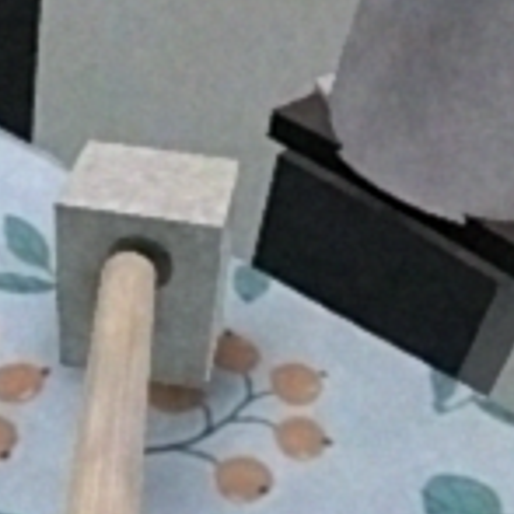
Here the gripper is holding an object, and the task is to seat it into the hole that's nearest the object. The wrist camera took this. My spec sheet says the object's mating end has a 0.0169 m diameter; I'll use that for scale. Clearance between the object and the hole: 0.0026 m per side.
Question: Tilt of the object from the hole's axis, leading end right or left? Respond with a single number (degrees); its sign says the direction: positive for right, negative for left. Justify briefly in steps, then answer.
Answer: Leading end at (128, 273)
50 mm back along its center line: (118, 375)
If it were straight, that would be at (87, 379)
The difference has a component of 26.4 px right
At about 3.7 px/mm, that's 26.4 / 3.7 = 7.1 mm
Its rear end leans asin(7.1 / 50) = 8° that way, so its leading end points left
Answer: -8
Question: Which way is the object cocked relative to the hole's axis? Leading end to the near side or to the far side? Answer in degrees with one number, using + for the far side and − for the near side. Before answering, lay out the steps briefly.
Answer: Leading end at (128, 273)
50 mm back along its center line: (118, 375)
If it were straight, that would be at (87, 379)
The difference has a component of 13.3 px to the near side
At about 2.6 px/mm, that's 13.3 / 2.6 = 5.1 mm
Its rear end leans asin(5.1 / 50) = 6° that way, so its leading end points to the far side
Answer: 6
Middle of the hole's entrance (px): (139, 264)
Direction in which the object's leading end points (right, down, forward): [0.07, -0.56, 0.82]
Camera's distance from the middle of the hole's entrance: 27.7 cm
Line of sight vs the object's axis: 33 degrees
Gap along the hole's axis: 5.6 mm
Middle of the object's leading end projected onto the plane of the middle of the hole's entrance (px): (132, 263)
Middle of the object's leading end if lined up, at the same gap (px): (135, 274)
